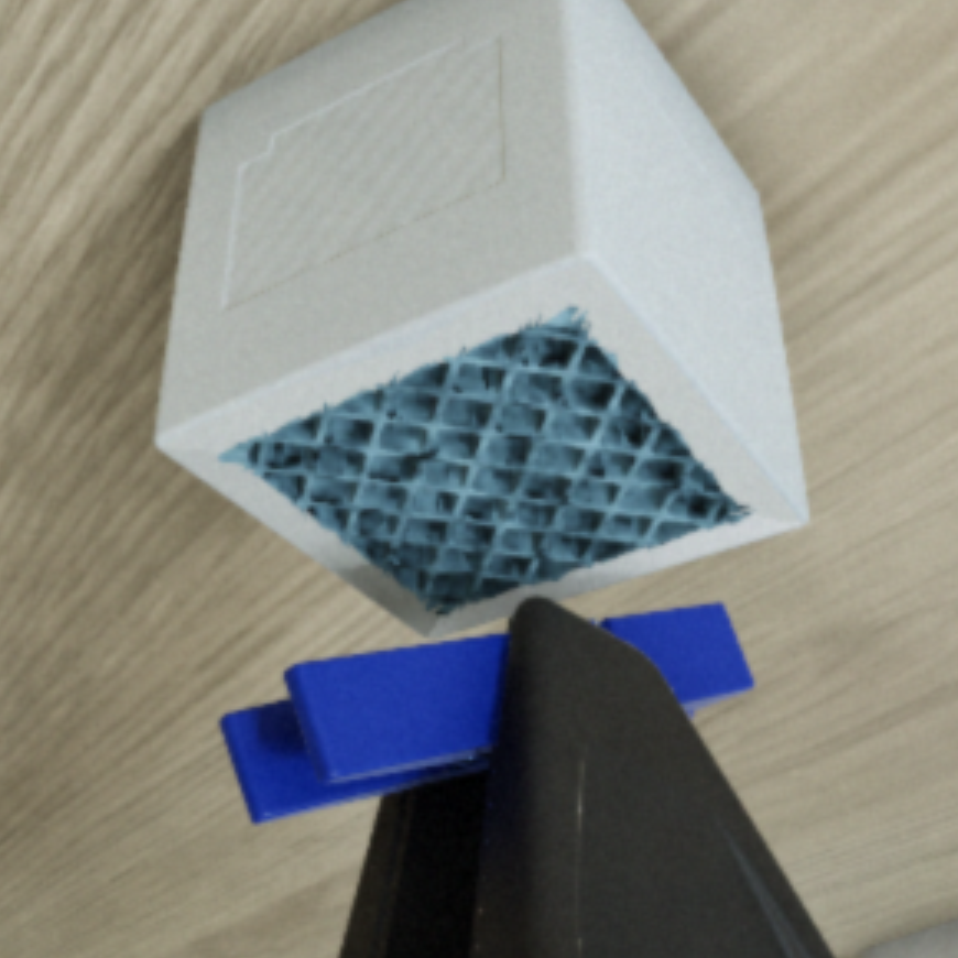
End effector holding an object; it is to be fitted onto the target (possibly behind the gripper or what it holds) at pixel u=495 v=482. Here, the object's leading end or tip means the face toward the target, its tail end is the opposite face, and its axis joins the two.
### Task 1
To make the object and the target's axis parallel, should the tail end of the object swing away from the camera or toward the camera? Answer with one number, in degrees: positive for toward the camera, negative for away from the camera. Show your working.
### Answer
If it were straight, the object would be seen about 62° from end-on
It's seen about 79° from end-on
Its tail end leans 79 - 62 = 17° away from the camera, so its leading end points toward the camera
Answer: +17
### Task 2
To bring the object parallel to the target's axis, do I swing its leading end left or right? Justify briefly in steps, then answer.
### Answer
Leading end at (500, 647)
10 mm back along its center line: (546, 772)
If it were straight, that would be at (501, 770)
The difference has a component of 45.3 px right
At about 13.83 px/mm, that's 45.3 / 13.83 = 3.3 mm
Its tail end leans asin(3.3 / 10) = 19° that way, so its leading end points left
Answer: Right
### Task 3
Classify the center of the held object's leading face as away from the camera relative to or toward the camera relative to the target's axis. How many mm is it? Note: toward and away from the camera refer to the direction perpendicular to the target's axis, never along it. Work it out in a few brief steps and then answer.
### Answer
Leading end at (500, 647), target at (495, 482)
Gap along the axis ≈ 14.7 mm
Pushed straight on, it lands at (498, 483)
Its miss has a component of 1.1 px away from the camera
Scale that way ≈ 7.14 px/mm
Offset = 1.1 / 7.14 = 0.2 mm
Answer: Away, 0.2 mm
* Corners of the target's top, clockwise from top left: (141, 442), (593, 246), (817, 526), (427, 645)
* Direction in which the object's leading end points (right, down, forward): [-0.33, -0.93, 0.17]
